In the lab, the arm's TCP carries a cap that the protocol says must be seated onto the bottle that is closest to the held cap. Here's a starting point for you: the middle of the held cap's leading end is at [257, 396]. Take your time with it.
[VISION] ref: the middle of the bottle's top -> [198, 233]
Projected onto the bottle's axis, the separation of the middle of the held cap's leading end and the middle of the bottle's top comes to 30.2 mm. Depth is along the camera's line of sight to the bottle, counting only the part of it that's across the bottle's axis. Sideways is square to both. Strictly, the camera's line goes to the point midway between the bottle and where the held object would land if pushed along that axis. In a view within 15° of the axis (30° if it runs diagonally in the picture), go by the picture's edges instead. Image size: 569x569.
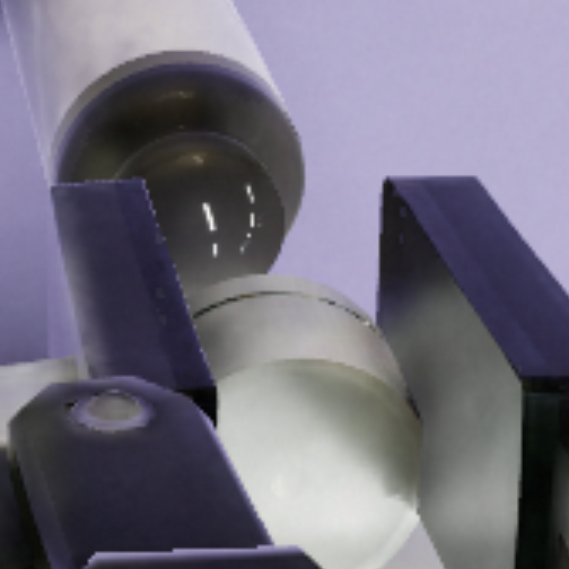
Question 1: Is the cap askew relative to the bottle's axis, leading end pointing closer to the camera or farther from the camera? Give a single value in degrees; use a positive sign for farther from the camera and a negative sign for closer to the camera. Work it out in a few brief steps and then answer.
Leading end at [257, 396]
10 mm back along its center line: [282, 461]
If it were straight, that would be at [284, 468]
The difference has a component of 7.1 px closer to the camera
At about 11.0 px/mm, that's 7.1 / 11.0 = 0.6 mm
Its tail end leans asin(0.6 / 10) = 3° that way, so its leading end points farther from the camera
Final answer: 3

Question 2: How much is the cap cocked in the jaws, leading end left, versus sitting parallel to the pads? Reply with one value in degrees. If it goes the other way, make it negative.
0

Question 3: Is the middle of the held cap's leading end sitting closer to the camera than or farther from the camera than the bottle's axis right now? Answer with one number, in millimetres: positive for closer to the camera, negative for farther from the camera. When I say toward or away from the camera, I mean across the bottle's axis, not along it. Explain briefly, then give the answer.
Leading end at [257, 396], bottle at [198, 233]
Gap along the axis ≈ 30.2 mm
Pushed straight on, it lands at [192, 217]
Its miss has a component of 16.5 px closer to the camera
Scale that way ≈ 9.58 px/mm
Offset = 16.5 / 9.58 = 1.7 mm
Final answer: 1.7
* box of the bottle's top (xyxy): [110, 154, 286, 309]
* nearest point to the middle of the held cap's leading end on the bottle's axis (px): [264, 413]
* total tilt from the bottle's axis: 4°
